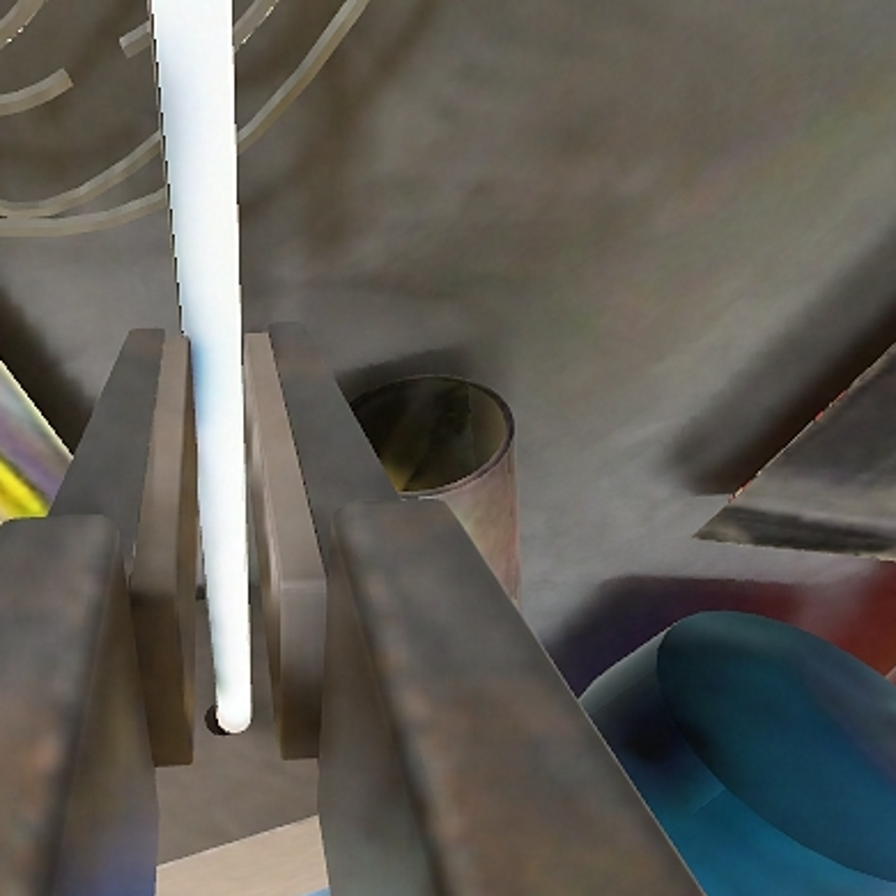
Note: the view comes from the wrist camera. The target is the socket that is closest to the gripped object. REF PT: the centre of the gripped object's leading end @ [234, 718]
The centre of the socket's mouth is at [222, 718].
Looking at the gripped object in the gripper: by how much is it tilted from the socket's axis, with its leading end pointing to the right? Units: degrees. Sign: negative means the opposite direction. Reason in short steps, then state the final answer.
Leading end at [234, 718]
50 mm back along its center line: [226, 584]
If it were straight, that would be at [231, 577]
The difference has a component of 6.1 px to the left
At about 5.4 px/mm, that's 6.1 / 5.4 = 1.1 mm
Its tail end leans asin(1.1 / 50) = 1° that way, so its leading end points to the right
So: 1

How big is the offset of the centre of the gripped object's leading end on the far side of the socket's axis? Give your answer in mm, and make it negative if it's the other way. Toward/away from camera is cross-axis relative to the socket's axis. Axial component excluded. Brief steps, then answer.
Leading end at [234, 718], socket at [222, 718]
Gap along the axis ≈ 1.0 mm
Pushed straight in, it lands at [234, 720]
Its miss has a component of 2.0 px nearer to the camera
Scale that way ≈ 3.92 px/mm
Offset = 2.0 / 3.92 = 0.5 mm
So: -0.5

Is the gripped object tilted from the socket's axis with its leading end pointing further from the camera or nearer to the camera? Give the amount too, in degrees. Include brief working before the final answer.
Leading end at [234, 718]
50 mm back along its center line: [226, 584]
If it were straight, that would be at [231, 577]
The difference has a component of 7.1 px nearer to the camera
At about 4.16 px/mm, that's 7.1 / 4.16 = 1.7 mm
Its tail end leans asin(1.7 / 50) = 2° that way, so its leading end points further from the camera
So: further, 2 deg

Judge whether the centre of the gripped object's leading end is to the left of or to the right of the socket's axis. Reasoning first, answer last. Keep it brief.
Leading end at [234, 718], socket at [222, 718]
Gap along the axis ≈ 1.0 mm
Pushed straight in, it lands at [234, 720]
Its miss has a component of 11.6 px to the right
Scale that way ≈ 4.25 px/mm
Offset = 11.6 / 4.25 = 2.7 mm
So: right
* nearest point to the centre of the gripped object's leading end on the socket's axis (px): [222, 716]
